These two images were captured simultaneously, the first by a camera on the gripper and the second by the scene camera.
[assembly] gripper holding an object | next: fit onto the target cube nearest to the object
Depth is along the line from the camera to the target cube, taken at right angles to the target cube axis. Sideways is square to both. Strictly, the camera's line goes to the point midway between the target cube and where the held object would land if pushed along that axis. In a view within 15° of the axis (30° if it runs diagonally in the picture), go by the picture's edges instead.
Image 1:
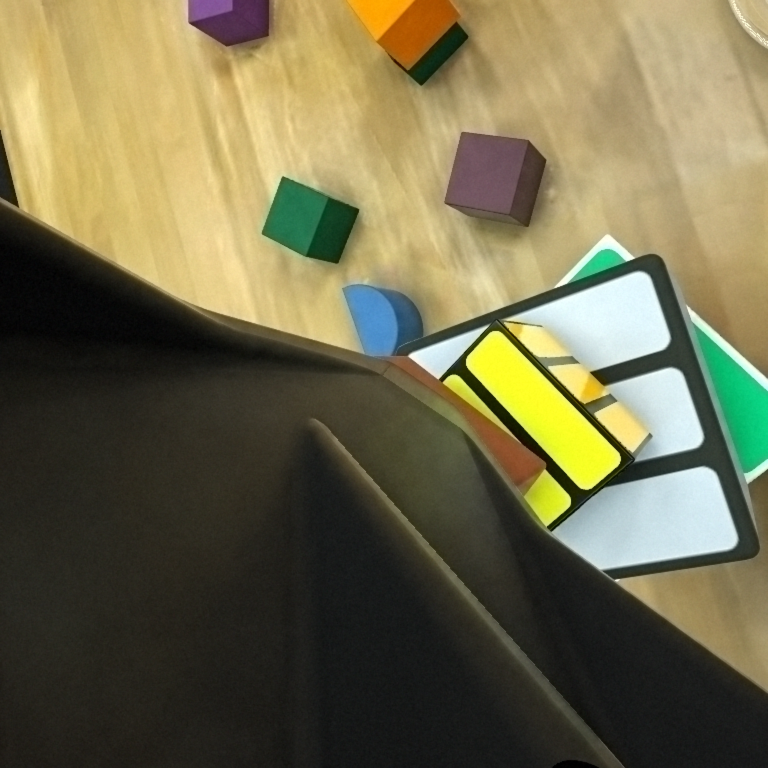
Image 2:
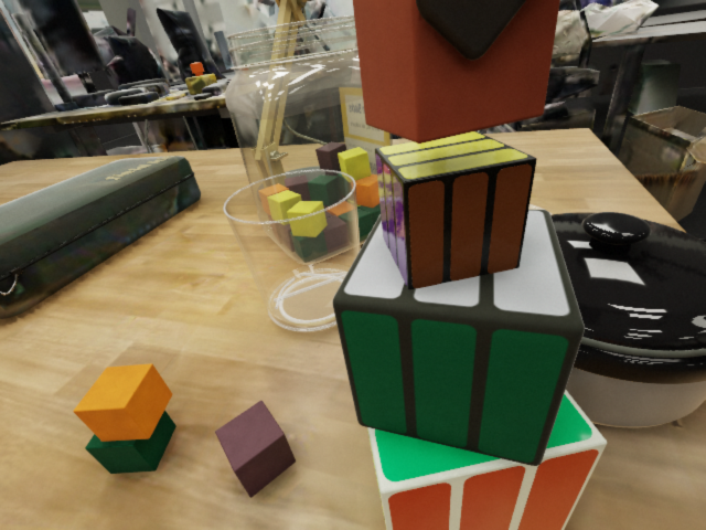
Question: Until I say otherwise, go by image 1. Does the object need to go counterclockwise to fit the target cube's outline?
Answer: No
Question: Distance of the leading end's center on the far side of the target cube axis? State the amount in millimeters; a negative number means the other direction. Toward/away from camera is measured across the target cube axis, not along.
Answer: 8
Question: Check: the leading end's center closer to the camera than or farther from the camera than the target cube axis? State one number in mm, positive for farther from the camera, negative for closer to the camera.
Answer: 8
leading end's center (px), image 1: (426, 476)
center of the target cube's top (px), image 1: (494, 450)
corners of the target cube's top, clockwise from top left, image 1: (495, 316), (636, 460), (494, 580), (377, 441)
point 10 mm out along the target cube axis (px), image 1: (472, 460)
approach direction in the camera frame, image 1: [0.46, -0.05, 0.88]
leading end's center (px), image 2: (444, 121)
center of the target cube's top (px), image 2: (445, 151)
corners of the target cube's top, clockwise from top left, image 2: (373, 147), (475, 129), (538, 157), (402, 181)
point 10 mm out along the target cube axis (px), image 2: (445, 106)
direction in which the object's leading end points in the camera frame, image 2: [0.13, 0.84, 0.52]
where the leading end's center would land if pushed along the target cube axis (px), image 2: (444, 162)
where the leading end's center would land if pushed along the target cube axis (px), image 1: (448, 466)
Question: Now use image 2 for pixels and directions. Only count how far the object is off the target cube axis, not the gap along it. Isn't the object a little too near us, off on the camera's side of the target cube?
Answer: Yes
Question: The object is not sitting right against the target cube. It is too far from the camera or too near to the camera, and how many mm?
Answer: Too near to the camera, by 8 mm.
